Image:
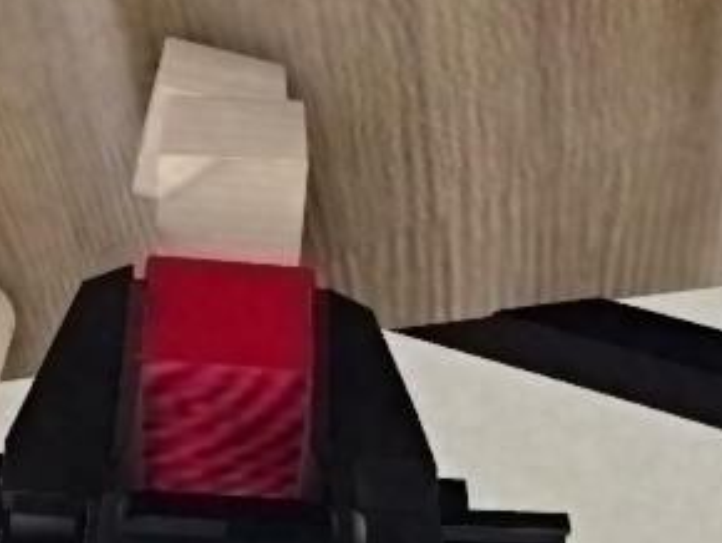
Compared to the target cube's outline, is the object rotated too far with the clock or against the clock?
with
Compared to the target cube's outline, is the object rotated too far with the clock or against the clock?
with
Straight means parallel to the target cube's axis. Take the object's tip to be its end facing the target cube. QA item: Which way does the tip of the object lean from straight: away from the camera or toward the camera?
The tip leans 4° away from the camera.
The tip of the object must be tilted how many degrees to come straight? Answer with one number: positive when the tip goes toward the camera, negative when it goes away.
+4°
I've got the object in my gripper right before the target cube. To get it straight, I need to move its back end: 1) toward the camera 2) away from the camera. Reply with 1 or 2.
2
